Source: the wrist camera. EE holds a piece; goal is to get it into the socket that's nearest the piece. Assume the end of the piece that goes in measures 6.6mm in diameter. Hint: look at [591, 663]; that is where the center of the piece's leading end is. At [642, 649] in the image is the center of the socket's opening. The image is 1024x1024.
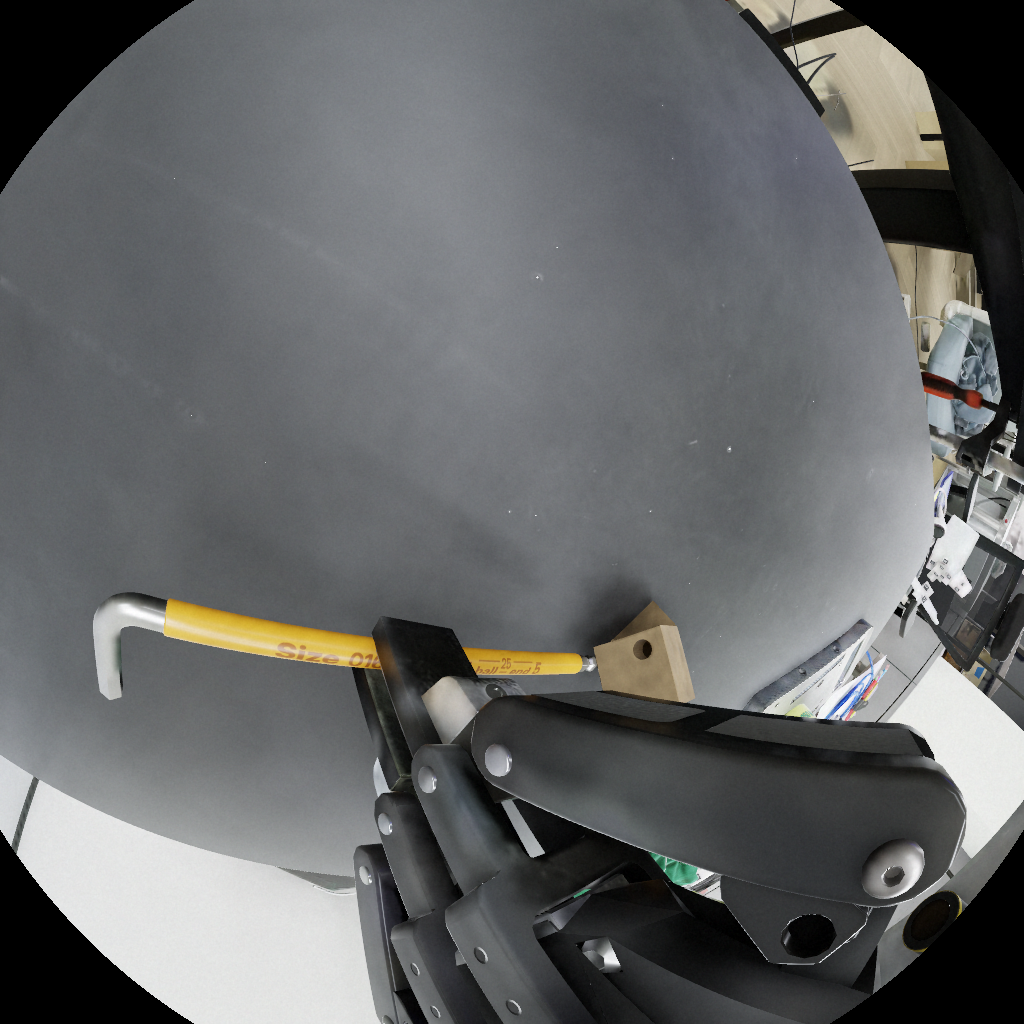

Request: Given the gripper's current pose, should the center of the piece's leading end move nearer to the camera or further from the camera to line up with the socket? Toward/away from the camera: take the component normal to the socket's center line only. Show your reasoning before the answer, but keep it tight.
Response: Leading end at [591, 663], socket at [642, 649]
Gap along the axis ≈ 31.1 mm
Pushed straight in, it lands at [625, 660]
Its miss has a component of 17.7 px further from the camera
Scale that way ≈ 2.02 px/mm
Offset = 17.7 / 2.02 = 8.8 mm
Answer: Nearer
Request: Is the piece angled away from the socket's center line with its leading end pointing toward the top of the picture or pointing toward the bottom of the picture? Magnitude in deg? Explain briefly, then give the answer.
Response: Leading end at [591, 663]
50 mm back along its center line: [498, 662]
If it were straight, that would be at [507, 667]
The difference has a component of 5.0 px toward the top of the picture
At about 3.27 px/mm, that's 5.0 / 3.27 = 1.5 mm
Its tail end leans asin(1.5 / 50) = 2° that way, so its leading end points toward the bottom of the picture
Answer: 2° down
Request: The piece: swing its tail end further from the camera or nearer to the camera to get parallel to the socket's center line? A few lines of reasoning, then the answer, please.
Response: Leading end at [591, 663]
50 mm back along its center line: [498, 662]
If it were straight, that would be at [507, 667]
The difference has a component of 9.7 px further from the camera
At about 2.51 px/mm, that's 9.7 / 2.51 = 3.9 mm
Its tail end leans asin(3.9 / 50) = 4° that way, so its leading end points nearer to the camera
Answer: Nearer
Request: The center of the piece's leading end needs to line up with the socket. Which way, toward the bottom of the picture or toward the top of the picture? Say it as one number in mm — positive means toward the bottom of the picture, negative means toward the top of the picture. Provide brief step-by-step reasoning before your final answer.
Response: Leading end at [591, 663], socket at [642, 649]
Gap along the axis ≈ 31.1 mm
Pushed straight in, it lands at [625, 660]
Its miss has a component of 9.5 px toward the bottom of the picture
Scale that way ≈ 2.18 px/mm
Offset = 9.5 / 2.18 = 4.4 mm
Answer: -4.4
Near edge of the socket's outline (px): [651, 648]
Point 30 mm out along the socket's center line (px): [612, 650]
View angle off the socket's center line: 23°
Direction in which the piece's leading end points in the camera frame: [0.70, 0.27, 0.66]
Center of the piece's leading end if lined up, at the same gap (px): [611, 651]
